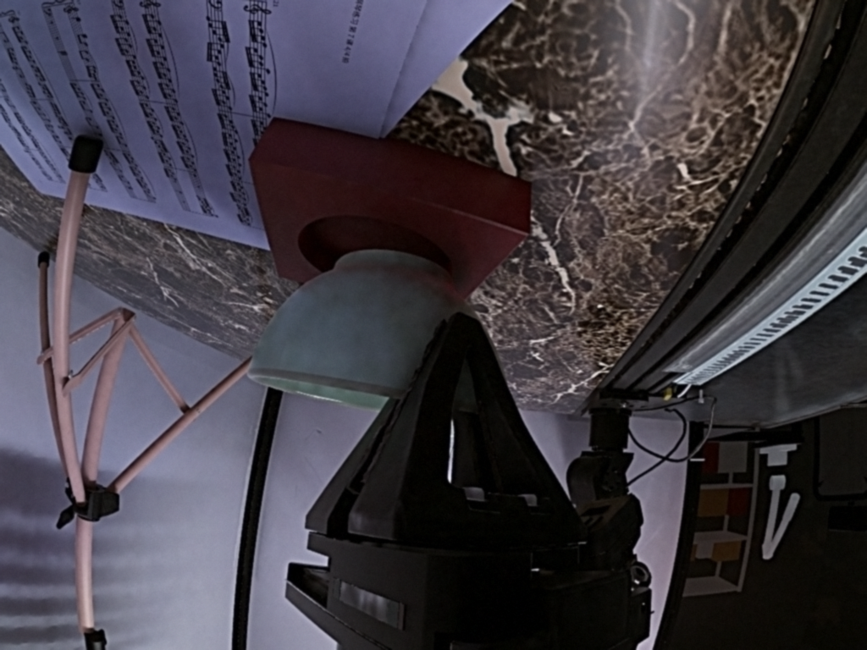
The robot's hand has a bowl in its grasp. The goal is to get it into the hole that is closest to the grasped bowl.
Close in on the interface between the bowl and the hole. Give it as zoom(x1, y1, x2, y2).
zoom(240, 110, 630, 500)
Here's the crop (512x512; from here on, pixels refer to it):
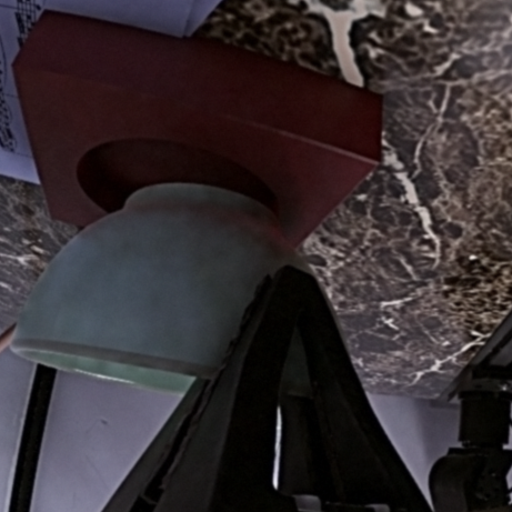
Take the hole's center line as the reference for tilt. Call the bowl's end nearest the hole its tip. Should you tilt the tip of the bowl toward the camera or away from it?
away
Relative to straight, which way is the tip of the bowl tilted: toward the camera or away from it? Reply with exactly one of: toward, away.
toward
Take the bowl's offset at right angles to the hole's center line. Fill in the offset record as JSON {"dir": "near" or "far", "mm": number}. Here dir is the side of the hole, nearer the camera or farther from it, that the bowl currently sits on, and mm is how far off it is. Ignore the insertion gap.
{"dir": "far", "mm": 4}
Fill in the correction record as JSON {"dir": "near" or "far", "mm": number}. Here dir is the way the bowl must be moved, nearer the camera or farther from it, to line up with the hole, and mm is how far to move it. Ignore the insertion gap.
{"dir": "near", "mm": 4}
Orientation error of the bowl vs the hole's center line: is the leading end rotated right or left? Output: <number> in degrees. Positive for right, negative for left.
-3
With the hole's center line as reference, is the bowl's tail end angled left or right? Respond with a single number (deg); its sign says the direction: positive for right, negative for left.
3
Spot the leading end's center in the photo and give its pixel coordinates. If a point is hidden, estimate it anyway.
(202,218)
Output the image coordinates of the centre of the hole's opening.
(176,199)
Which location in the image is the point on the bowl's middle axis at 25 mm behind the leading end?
(191,282)
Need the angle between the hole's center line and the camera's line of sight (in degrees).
63
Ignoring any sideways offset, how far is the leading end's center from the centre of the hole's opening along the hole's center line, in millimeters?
3 mm
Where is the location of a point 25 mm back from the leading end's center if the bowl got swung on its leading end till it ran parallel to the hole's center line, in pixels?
(188,281)
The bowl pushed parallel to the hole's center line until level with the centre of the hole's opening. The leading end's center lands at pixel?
(204,210)
